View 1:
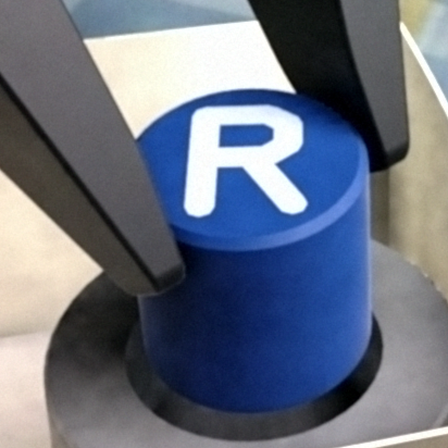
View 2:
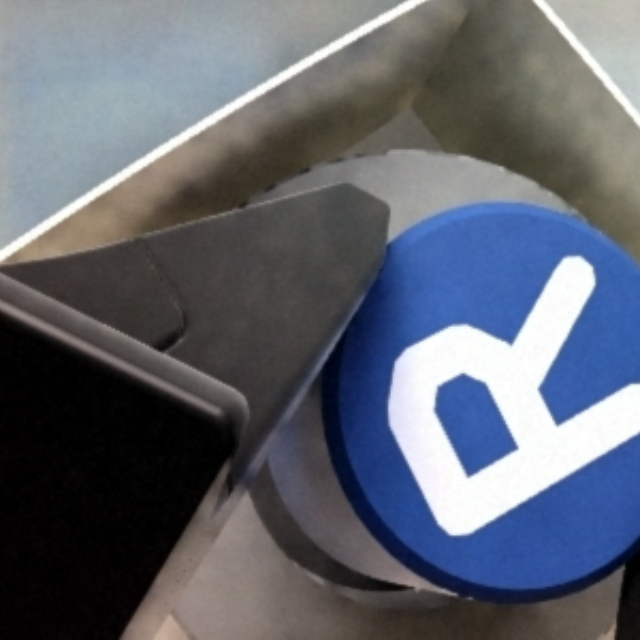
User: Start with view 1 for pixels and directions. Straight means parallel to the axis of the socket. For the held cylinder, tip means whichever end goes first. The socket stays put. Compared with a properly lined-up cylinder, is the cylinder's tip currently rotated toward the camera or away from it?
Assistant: The tip is rotated 5° away from the camera.
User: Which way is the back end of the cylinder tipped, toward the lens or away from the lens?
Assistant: Toward the lens
